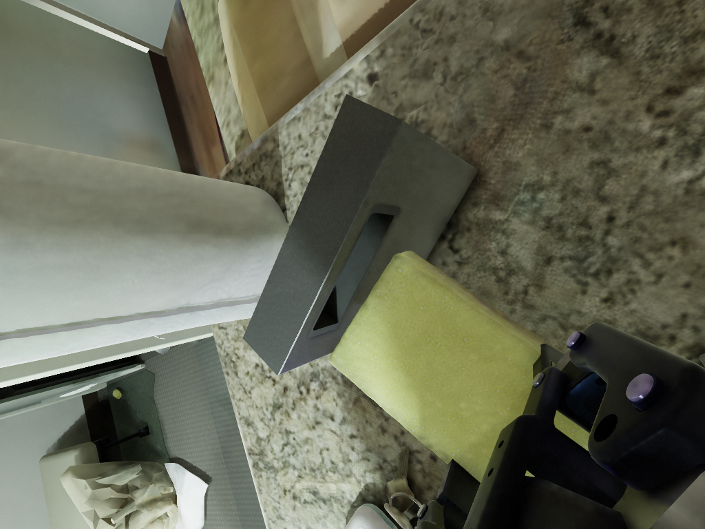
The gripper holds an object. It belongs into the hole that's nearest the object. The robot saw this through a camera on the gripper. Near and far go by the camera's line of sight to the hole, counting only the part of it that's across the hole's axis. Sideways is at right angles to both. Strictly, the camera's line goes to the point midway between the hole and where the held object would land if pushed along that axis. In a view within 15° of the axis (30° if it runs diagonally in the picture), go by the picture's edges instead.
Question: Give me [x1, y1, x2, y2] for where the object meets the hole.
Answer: [200, 70, 550, 420]
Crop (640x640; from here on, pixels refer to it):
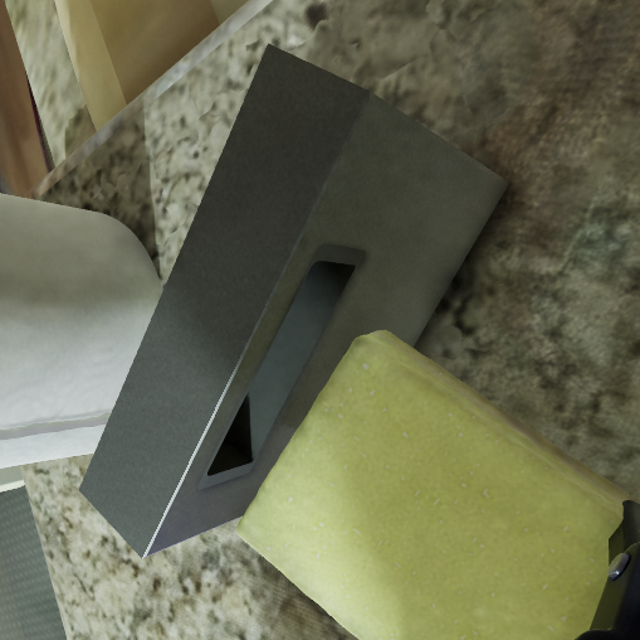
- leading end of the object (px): (303, 429)
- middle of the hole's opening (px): (279, 372)
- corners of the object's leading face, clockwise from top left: (351, 333), (378, 325), (266, 506), (230, 531)
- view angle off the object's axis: 78 degrees
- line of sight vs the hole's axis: 65 degrees
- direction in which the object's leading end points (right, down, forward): [-0.77, -0.57, 0.30]
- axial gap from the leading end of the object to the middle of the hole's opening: 15 mm
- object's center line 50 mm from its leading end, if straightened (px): (452, 549)
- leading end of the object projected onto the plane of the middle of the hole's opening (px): (266, 399)

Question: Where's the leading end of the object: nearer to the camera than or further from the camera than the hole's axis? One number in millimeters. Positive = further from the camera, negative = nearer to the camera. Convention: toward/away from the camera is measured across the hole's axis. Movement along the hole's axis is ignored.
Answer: 4

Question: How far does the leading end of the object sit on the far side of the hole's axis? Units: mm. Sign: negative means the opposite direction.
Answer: 4

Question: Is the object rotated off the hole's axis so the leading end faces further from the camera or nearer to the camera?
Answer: nearer
